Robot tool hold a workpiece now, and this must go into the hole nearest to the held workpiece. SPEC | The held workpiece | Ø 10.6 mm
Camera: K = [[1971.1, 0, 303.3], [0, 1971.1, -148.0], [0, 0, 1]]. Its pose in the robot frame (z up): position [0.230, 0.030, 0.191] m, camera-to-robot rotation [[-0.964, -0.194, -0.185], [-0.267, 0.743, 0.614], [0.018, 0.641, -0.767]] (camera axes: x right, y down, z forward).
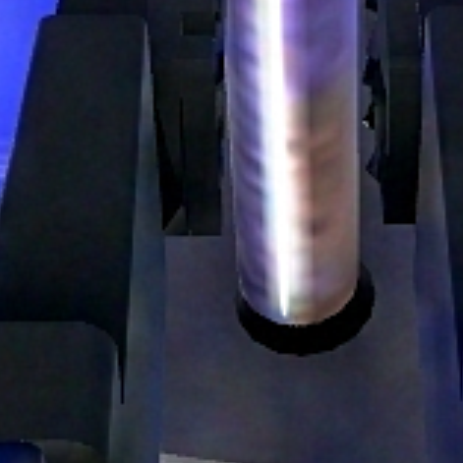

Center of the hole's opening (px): (304, 296)
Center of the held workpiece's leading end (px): (298, 280)
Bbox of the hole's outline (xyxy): [234, 240, 376, 356]
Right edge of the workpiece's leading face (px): (357, 275)
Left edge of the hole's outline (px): (234, 306)
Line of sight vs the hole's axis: 38 degrees
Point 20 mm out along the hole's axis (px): (285, 148)
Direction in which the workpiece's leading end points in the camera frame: [0.02, 0.78, 0.63]
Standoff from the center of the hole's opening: 1.5 mm
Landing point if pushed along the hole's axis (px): (299, 291)
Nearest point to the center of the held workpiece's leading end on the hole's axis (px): (303, 286)
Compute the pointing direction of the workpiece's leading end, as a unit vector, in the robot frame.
[-0.29, 0.96, 0.02]
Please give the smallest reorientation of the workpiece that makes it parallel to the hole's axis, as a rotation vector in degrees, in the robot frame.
[-1, 0, 4]
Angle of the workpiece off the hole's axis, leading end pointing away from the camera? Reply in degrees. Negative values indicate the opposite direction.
-1
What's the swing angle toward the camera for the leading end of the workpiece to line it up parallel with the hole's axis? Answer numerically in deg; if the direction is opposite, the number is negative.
-1
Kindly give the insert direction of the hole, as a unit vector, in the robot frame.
[-0.34, 0.94, 0.00]
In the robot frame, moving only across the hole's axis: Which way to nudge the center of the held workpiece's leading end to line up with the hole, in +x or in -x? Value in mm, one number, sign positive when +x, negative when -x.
-0.4
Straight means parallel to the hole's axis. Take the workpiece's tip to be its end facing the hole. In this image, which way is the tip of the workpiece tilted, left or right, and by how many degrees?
Left, 4 degrees
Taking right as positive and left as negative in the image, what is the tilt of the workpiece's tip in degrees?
-4°
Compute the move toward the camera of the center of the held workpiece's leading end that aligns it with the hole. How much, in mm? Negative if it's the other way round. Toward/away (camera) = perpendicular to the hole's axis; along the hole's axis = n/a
0.7
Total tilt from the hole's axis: 4 degrees
